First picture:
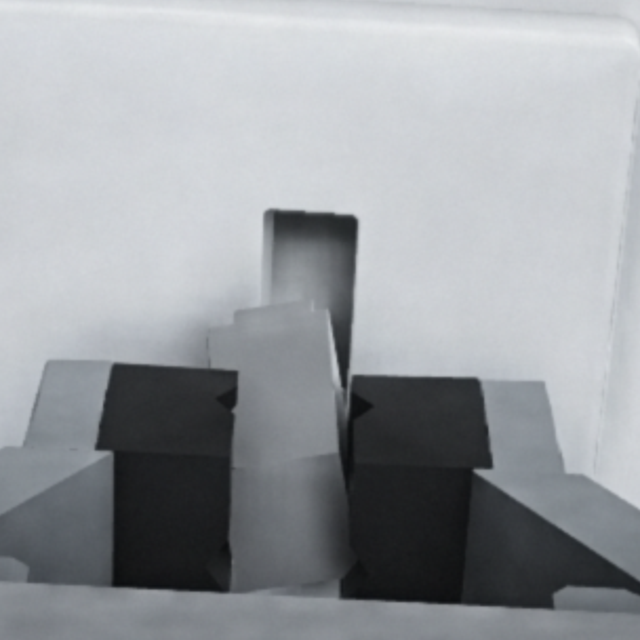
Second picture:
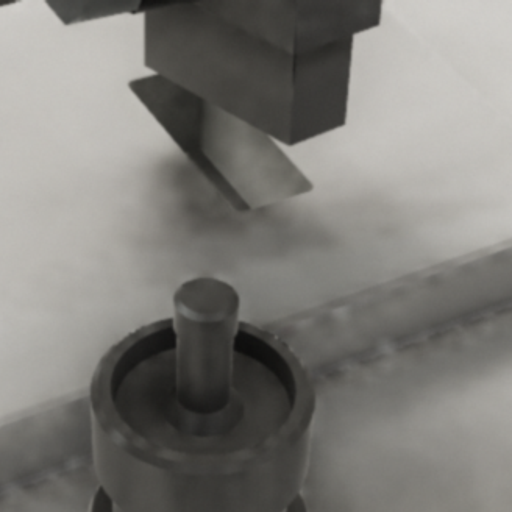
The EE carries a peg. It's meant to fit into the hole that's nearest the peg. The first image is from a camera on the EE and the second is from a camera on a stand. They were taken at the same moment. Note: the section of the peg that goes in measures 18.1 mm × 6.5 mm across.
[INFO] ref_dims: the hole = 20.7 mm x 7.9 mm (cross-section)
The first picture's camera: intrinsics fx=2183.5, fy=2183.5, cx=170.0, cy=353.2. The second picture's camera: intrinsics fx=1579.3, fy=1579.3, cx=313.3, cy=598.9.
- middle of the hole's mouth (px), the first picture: (305, 326)
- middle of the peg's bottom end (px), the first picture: (291, 408)
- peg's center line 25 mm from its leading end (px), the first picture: (288, 520)
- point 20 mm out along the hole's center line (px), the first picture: (282, 433)
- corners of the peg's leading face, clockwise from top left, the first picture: (233, 310), (312, 298), (347, 503), (271, 515)
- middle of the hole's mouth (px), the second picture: (218, 133)
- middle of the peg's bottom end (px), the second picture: (242, 94)
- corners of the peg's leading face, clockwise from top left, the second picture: (143, 65), (200, 46), (346, 124), (289, 146)
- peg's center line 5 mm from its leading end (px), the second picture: (245, 36)
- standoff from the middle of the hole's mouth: 6.9 mm
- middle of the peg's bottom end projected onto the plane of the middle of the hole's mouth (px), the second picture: (239, 162)
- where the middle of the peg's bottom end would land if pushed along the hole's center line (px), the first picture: (298, 372)
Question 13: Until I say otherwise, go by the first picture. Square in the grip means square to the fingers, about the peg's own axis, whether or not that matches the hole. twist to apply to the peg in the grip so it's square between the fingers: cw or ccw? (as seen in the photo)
cw
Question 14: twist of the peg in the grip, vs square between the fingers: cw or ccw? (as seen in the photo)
ccw
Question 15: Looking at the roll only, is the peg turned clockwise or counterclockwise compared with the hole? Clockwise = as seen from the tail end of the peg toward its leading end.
counterclockwise
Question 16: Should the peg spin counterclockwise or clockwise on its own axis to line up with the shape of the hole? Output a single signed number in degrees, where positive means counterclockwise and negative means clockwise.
-13
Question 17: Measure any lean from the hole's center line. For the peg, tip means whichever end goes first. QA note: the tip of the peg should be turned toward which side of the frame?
Right
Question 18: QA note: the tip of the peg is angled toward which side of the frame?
Left
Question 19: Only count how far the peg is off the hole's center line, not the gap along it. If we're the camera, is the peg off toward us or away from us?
away from us
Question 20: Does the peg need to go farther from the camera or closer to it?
Closer to the camera, by 4.4 mm.
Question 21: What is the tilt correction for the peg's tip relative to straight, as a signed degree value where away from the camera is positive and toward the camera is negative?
-9°
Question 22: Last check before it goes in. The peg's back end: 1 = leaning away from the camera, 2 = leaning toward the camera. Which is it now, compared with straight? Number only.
2
